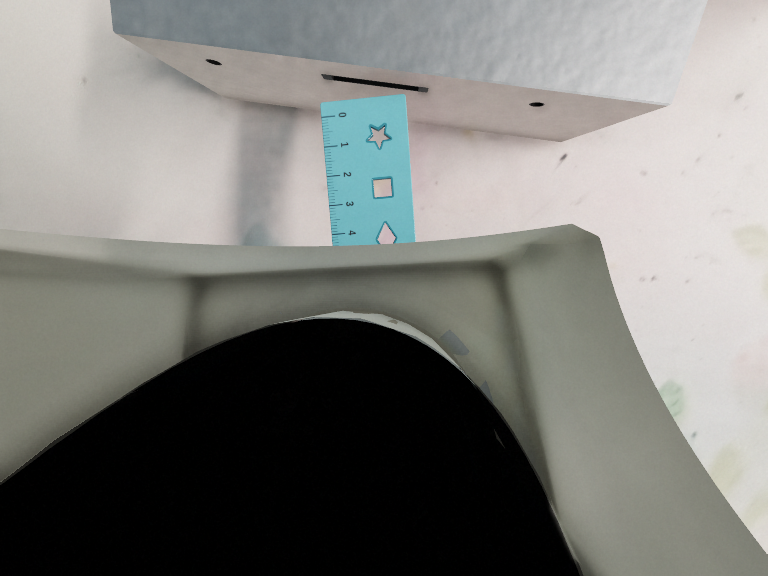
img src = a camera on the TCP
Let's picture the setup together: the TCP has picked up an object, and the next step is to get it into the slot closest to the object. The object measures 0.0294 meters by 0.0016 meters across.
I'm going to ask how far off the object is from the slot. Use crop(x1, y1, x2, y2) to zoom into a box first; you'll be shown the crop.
crop(210, 20, 550, 360)
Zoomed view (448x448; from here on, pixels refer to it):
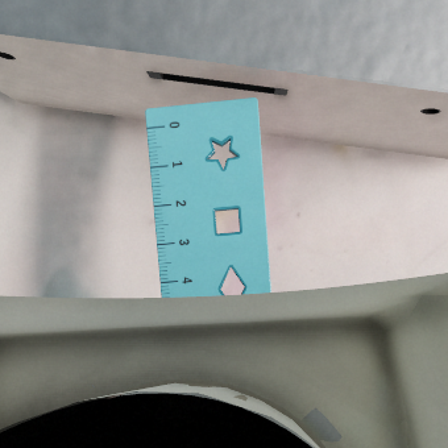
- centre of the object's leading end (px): (201, 104)
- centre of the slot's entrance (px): (217, 83)
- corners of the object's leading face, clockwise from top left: (144, 108), (257, 96), (257, 100), (146, 111)
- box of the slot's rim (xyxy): [159, 73, 275, 93]
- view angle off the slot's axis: 73°
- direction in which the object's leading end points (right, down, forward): [-0.08, -1.00, -0.06]
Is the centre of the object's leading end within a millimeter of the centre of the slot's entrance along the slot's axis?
no
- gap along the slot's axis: 8 mm
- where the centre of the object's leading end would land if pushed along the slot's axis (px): (204, 67)
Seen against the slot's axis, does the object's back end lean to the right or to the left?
right
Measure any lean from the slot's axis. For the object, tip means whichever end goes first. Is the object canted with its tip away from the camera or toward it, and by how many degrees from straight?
Tip away from the camera, 14°
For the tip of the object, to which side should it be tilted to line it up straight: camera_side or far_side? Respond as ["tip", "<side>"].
["tip", "camera_side"]
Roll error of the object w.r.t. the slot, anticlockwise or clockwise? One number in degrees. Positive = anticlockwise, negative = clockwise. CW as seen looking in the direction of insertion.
0
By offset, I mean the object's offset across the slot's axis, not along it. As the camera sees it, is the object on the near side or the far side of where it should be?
the near side
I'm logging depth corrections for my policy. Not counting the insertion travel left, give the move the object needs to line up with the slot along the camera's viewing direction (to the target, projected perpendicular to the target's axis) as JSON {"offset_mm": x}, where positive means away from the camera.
{"offset_mm": 10}
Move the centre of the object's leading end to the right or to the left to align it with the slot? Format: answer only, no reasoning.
right
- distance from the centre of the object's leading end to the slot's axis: 11 mm
